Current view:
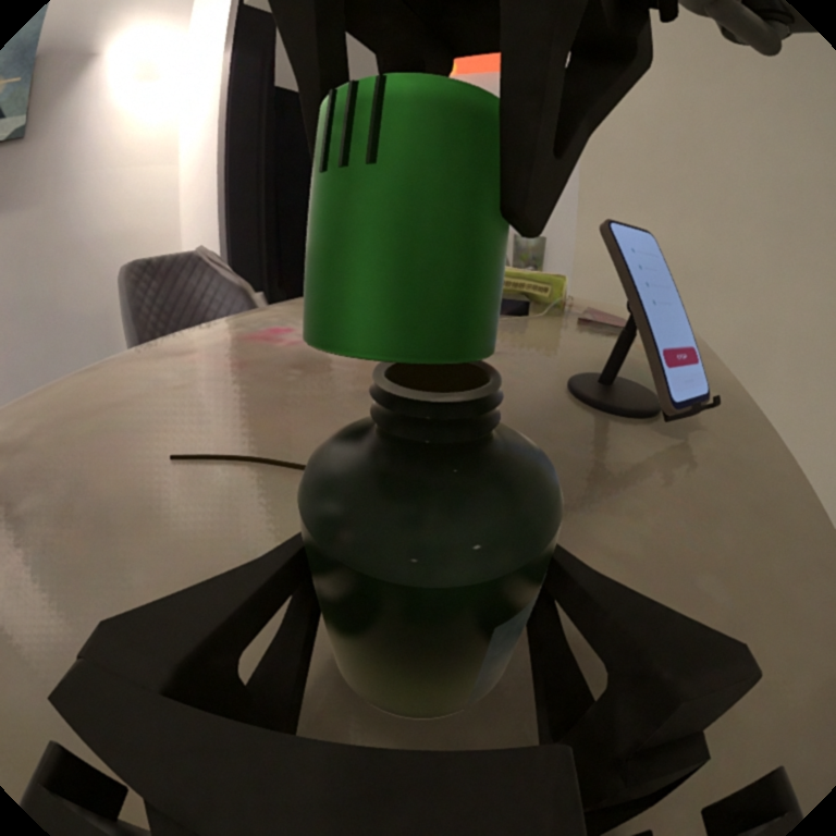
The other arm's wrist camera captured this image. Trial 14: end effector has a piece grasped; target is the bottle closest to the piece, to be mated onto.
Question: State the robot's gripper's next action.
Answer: Tilt the piece's rear end 3° left and 6° to the near side, pivoting on its bottom. Move the piece 7.6 mm right and 1.6 mm to the near side. Then push it straight on.
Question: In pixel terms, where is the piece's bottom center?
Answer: (398, 341)
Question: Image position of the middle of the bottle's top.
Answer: (437, 369)
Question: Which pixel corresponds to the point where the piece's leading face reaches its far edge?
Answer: (402, 328)
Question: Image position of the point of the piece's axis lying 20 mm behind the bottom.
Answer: (407, 237)
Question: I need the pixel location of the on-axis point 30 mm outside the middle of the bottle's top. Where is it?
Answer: (444, 210)
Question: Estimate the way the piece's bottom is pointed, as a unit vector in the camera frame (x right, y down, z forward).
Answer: [-0.09, 0.93, 0.37]
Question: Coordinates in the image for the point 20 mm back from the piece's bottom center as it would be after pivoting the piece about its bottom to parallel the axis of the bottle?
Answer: (400, 236)
